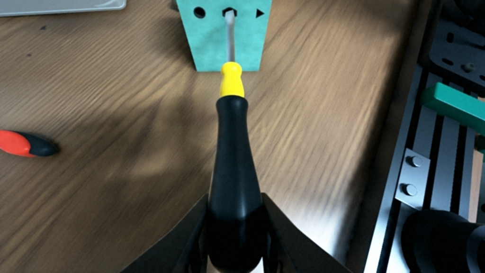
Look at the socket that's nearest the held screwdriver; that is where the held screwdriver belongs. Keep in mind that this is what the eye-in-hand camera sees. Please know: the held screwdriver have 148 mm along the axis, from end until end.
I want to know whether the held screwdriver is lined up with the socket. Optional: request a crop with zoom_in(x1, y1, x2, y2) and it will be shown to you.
zoom_in(190, 0, 290, 100)
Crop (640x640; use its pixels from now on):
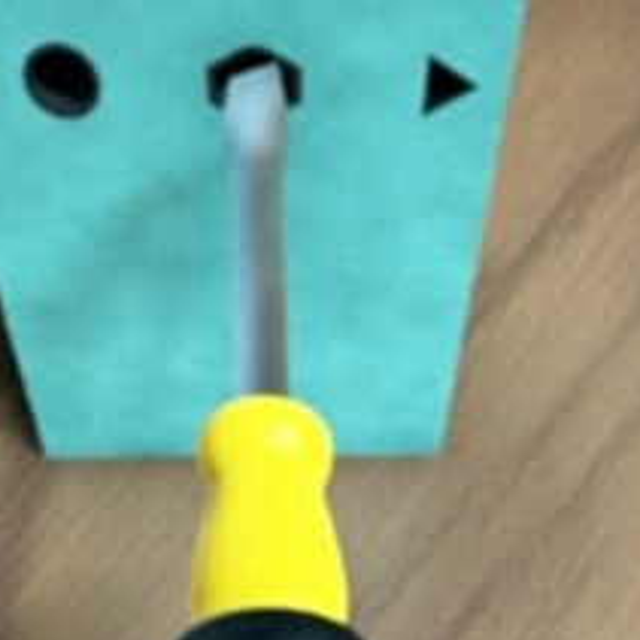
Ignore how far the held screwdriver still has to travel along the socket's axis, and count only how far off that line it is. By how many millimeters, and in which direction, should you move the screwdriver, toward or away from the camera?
7 mm away from the camera
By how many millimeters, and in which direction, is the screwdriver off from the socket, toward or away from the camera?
7 mm toward the camera
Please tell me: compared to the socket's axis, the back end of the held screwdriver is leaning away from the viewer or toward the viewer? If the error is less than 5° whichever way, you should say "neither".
neither
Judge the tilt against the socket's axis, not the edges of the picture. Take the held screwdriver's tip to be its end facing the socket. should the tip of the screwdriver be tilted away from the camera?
yes
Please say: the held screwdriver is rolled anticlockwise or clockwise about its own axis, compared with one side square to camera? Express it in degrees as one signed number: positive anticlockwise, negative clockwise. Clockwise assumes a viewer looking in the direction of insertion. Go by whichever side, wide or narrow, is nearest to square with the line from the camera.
19
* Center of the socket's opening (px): (254, 84)
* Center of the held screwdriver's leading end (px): (254, 73)
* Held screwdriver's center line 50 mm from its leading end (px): (264, 477)
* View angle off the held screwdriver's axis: 37°
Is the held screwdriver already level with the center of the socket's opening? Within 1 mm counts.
No
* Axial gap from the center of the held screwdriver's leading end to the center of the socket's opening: 8 mm
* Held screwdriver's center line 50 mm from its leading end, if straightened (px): (266, 466)
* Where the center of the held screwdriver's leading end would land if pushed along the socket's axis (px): (253, 18)
